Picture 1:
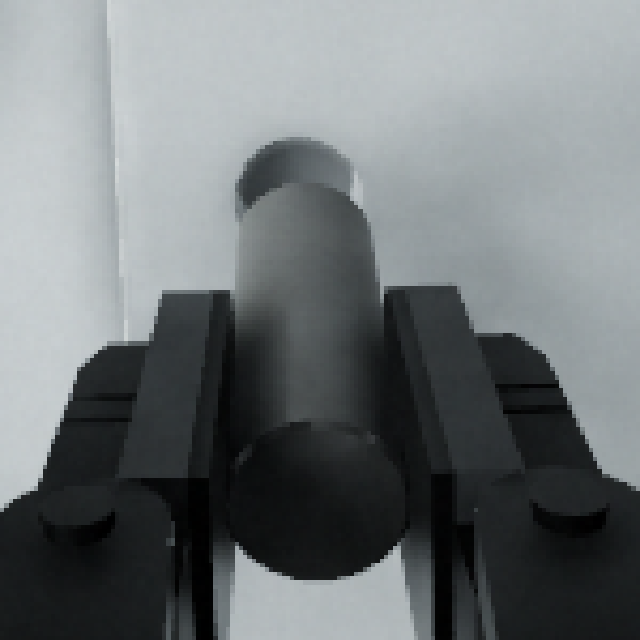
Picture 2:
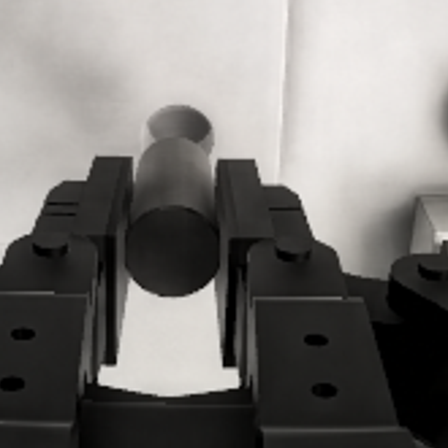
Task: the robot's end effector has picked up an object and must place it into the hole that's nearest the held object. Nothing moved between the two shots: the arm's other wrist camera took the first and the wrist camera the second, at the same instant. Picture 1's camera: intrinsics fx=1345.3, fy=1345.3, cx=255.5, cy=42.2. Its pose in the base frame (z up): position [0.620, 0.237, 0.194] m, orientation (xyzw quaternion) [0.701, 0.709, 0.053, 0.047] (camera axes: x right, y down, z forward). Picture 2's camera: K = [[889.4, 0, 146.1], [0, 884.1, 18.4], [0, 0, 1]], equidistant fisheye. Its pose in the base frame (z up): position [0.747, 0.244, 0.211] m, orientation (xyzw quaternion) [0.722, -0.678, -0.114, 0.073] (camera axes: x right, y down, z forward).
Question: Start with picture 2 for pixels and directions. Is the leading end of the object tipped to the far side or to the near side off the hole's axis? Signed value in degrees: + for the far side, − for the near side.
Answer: 9.8
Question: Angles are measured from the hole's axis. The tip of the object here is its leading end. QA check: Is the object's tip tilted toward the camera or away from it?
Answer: The tip is tilted 9.8° away from the camera.
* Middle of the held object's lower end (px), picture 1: [304, 243]
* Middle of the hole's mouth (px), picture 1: [298, 200]
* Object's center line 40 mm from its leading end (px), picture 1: [314, 441]
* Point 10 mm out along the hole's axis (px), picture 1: [301, 220]
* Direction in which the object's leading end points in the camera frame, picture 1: [0.01, -0.31, 0.95]
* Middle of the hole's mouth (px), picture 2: [177, 138]
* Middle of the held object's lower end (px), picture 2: [174, 172]
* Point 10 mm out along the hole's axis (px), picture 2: [175, 155]
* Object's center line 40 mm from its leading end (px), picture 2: [172, 234]
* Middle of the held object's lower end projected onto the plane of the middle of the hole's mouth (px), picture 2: [177, 138]
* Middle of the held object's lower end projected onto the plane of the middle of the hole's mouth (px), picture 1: [298, 201]
